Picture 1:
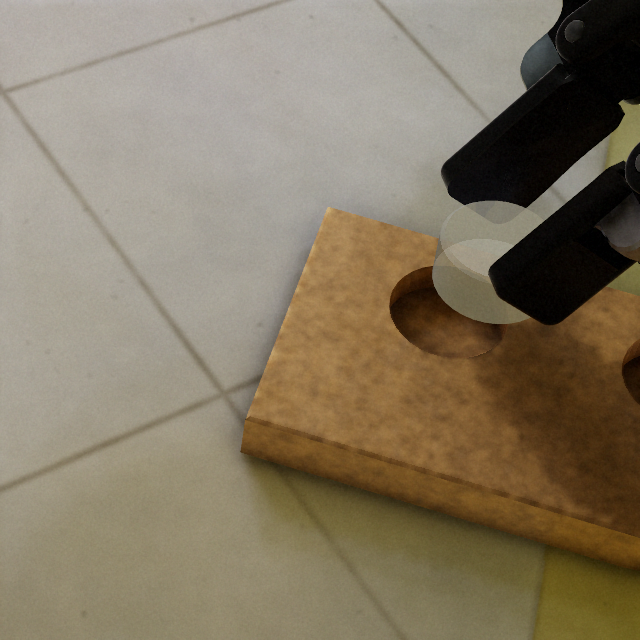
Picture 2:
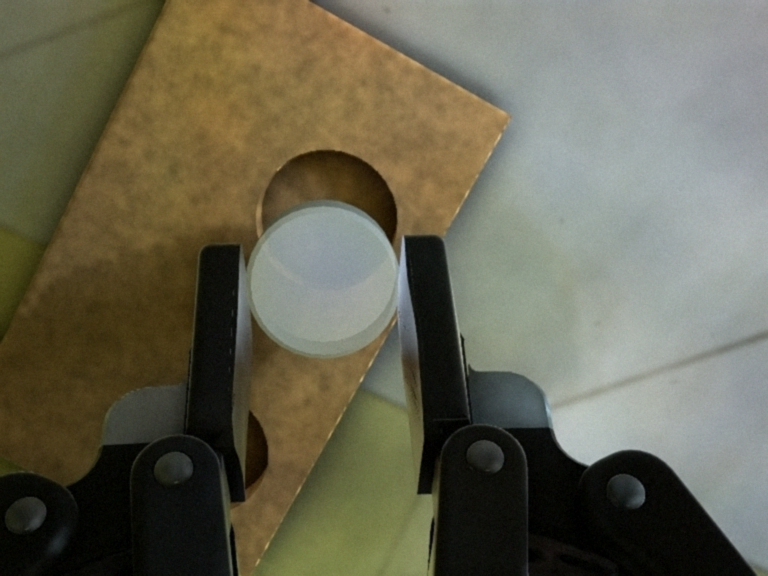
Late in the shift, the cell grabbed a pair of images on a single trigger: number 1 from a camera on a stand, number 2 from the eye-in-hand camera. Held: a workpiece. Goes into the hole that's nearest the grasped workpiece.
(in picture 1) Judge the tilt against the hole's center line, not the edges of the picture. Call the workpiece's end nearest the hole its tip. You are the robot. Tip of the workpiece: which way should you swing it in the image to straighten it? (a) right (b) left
b

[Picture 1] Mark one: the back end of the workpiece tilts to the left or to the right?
left

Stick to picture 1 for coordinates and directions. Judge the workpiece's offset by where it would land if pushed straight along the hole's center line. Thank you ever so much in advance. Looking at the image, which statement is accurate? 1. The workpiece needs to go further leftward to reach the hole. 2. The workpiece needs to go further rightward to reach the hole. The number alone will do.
1

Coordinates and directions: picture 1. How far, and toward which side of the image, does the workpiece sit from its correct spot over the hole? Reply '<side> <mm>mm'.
right 7.3mm

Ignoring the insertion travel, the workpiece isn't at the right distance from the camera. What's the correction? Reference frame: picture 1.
Bring it closer to the camera.

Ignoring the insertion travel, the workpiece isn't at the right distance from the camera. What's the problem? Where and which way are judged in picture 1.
It's too far from the camera.

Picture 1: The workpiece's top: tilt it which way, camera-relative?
Toward the camera.
